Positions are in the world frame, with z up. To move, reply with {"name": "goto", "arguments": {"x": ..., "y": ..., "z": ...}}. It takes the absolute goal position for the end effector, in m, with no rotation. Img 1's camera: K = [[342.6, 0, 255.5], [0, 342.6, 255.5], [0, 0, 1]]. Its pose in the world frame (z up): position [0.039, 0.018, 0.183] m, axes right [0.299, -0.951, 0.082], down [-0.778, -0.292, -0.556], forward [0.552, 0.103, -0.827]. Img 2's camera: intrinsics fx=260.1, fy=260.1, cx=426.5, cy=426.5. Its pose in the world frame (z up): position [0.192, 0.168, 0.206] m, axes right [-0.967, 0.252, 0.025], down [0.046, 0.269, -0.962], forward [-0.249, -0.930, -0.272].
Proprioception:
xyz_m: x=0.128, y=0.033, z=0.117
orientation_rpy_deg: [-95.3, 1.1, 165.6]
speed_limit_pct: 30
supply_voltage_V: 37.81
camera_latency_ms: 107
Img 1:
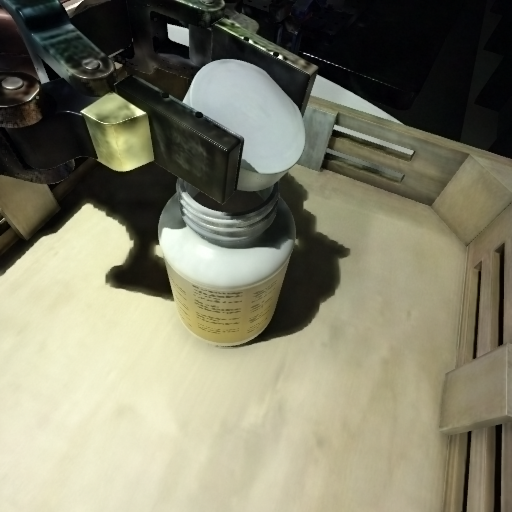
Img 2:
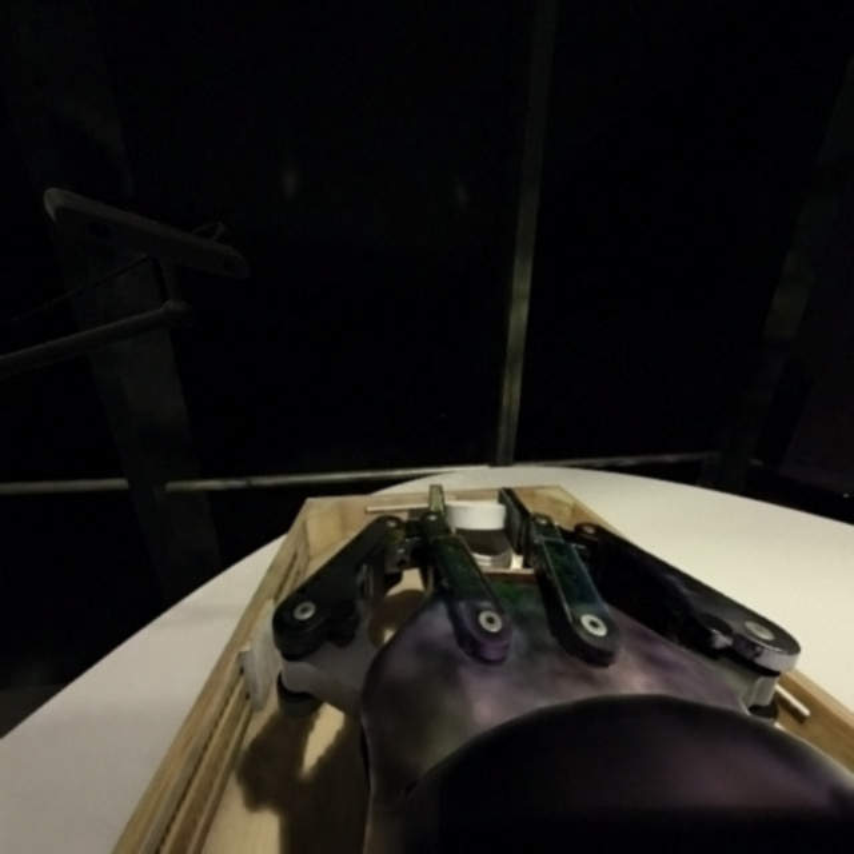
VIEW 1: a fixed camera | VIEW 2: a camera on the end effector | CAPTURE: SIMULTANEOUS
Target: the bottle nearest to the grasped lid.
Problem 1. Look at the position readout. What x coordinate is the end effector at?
0.128
